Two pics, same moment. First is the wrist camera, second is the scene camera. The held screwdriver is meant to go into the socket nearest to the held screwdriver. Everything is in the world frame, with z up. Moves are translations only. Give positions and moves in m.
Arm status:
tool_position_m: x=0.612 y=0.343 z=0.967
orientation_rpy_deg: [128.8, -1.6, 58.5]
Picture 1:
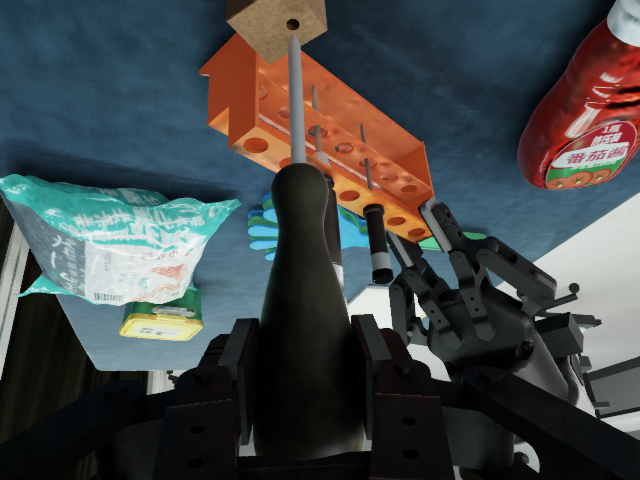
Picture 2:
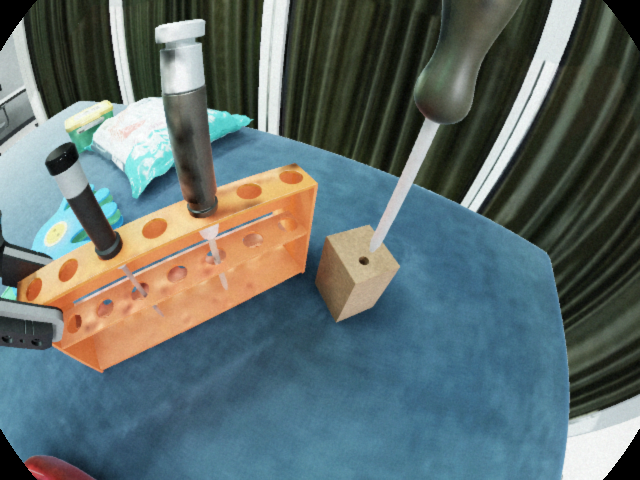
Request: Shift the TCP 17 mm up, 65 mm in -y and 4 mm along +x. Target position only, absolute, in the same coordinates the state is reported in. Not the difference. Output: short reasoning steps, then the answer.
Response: Now at x=0.612 y=0.343 z=0.967
Move by x=0.004 y=-0.065 z=0.017
x: 0.612 + 0.004 = 0.616
y: 0.343 - 0.065 = 0.278
z: 0.967 + 0.017 = 0.984
=> x=0.616 y=0.278 z=0.984
